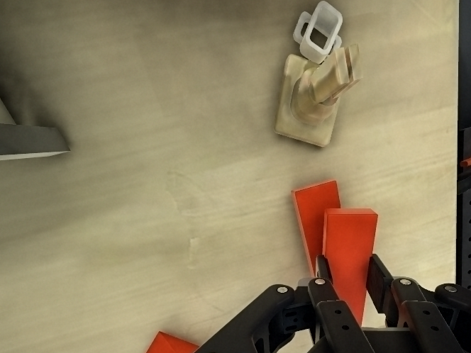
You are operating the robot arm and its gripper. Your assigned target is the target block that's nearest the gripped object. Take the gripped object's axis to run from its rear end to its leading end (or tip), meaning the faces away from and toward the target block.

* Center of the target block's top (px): (328, 247)
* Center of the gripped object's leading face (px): (342, 270)
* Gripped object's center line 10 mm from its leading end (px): (344, 277)
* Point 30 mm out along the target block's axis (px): (345, 261)
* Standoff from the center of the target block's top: 12.2 mm
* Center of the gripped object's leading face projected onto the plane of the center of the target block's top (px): (335, 264)
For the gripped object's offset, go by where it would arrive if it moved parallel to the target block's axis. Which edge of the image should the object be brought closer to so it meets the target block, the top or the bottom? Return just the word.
top
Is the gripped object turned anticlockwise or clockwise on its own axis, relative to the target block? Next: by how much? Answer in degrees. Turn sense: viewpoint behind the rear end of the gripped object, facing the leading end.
Clockwise, 13°
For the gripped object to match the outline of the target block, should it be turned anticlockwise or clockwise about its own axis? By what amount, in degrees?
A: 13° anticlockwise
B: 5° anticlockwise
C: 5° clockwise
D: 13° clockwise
A
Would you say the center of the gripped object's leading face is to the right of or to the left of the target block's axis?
Right
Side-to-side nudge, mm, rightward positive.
-6.4 mm
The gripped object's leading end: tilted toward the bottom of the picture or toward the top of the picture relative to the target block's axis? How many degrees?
Up, 6°
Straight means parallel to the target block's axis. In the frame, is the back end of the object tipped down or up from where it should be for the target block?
down
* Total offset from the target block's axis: 15.0 mm
